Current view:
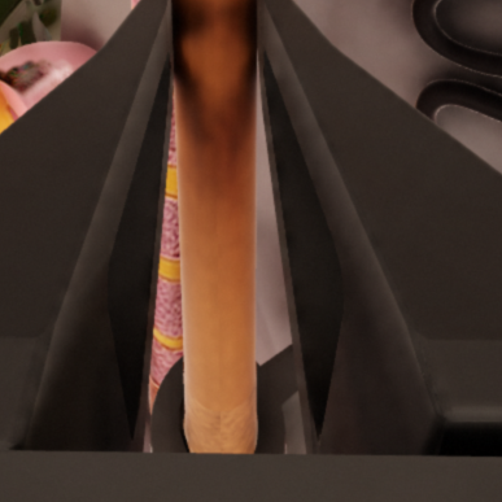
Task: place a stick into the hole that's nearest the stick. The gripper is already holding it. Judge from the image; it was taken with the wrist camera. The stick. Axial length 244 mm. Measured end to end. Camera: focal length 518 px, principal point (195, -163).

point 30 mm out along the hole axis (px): (216, 332)
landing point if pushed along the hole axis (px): (220, 432)
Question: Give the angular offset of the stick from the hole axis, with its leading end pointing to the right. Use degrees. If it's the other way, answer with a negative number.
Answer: 0.3
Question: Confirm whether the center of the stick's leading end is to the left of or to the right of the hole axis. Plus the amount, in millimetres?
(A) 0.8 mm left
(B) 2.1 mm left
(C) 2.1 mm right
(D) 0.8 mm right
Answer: D
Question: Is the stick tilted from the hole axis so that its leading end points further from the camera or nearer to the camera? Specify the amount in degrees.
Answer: 0.8° further
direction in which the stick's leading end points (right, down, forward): [0.02, 0.97, 0.23]
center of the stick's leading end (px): (220, 430)
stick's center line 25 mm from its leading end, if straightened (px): (219, 356)
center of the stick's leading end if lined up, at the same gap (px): (217, 419)
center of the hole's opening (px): (217, 421)
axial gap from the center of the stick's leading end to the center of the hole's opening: 0.6 mm
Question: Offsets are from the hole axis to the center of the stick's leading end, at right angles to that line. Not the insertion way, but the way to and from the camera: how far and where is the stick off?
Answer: 2.1 mm too close to the camera
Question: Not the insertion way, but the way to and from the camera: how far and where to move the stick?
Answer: 2.1 mm farther from the camera
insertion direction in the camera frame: [0.02, 0.98, 0.21]
